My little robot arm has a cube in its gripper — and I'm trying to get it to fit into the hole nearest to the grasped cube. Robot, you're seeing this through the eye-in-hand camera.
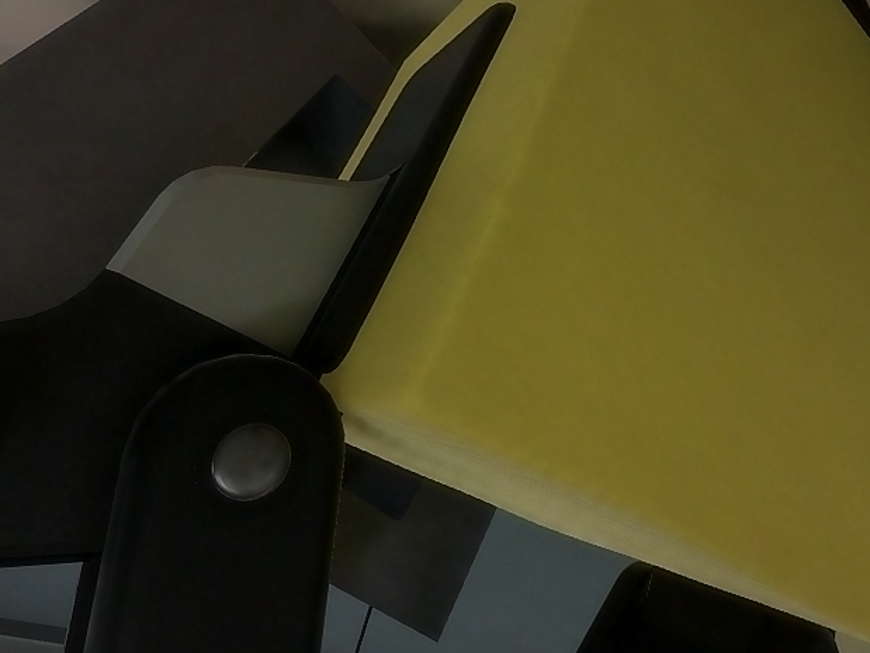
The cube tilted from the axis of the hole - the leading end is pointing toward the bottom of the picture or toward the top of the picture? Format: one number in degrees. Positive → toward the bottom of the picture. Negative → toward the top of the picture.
0
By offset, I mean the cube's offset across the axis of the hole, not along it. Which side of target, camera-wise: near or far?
Far.
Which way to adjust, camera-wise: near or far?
Near.
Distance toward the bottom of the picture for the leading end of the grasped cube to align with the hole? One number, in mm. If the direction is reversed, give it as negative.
-6.0
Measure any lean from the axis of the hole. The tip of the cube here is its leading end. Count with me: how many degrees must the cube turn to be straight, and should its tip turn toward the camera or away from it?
5 degrees, toward the camera.
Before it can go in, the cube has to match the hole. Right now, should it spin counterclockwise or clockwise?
clockwise
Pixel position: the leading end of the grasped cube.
[471, 294]
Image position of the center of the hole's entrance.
[366, 289]
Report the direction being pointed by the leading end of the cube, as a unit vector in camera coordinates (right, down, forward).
[-0.56, 0.15, 0.81]
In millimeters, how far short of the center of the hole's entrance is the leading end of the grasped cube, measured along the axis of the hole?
20.1 mm
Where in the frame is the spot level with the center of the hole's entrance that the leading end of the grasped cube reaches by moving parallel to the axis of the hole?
[413, 307]
